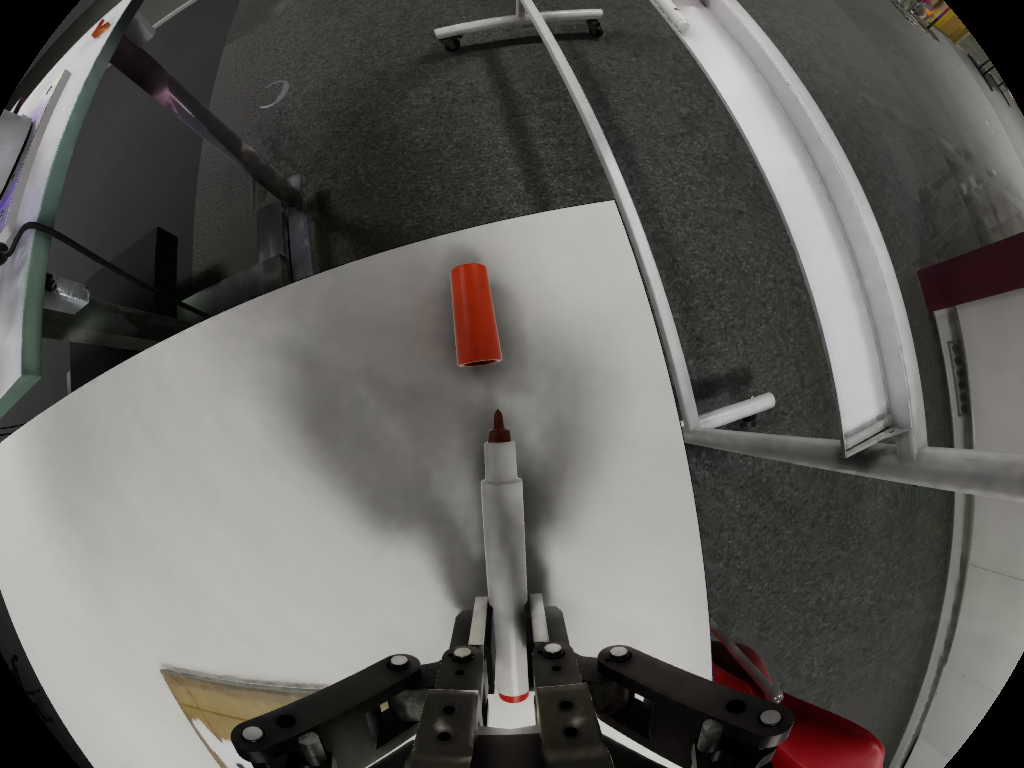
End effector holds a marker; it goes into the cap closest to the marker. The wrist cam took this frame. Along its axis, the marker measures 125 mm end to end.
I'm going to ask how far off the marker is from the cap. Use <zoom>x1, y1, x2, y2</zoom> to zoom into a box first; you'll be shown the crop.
<zoom>400, 290, 590, 480</zoom>
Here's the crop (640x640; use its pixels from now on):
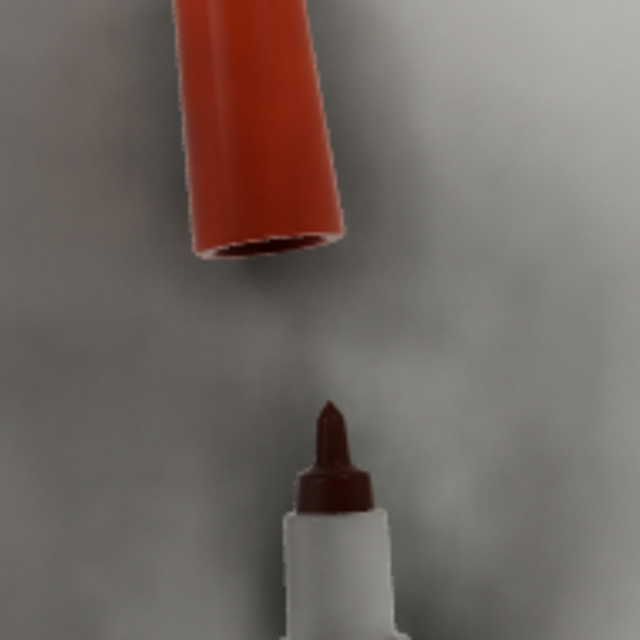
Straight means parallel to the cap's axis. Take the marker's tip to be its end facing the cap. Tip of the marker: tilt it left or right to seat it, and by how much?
Left by 5°
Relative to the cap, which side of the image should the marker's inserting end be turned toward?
Left
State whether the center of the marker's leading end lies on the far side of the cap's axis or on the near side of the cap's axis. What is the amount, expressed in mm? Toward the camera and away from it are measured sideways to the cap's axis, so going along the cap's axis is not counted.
Hard to tell from this view: probably between 4 mm to the near side and 10 mm to the far side. I'd look again from closer, or from another side.
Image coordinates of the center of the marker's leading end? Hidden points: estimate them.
(329, 398)
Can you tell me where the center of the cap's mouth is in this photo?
(269, 246)
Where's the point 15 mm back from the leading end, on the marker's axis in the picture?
(336, 538)
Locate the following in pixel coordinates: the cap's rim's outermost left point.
(214, 254)
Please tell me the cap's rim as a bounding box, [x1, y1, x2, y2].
[215, 237, 325, 256]
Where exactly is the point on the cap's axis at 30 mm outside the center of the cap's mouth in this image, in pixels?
(307, 523)
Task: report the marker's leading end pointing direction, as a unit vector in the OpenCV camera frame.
[-0.05, -1.00, 0.06]
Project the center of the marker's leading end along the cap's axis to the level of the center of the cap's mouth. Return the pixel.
(308, 241)
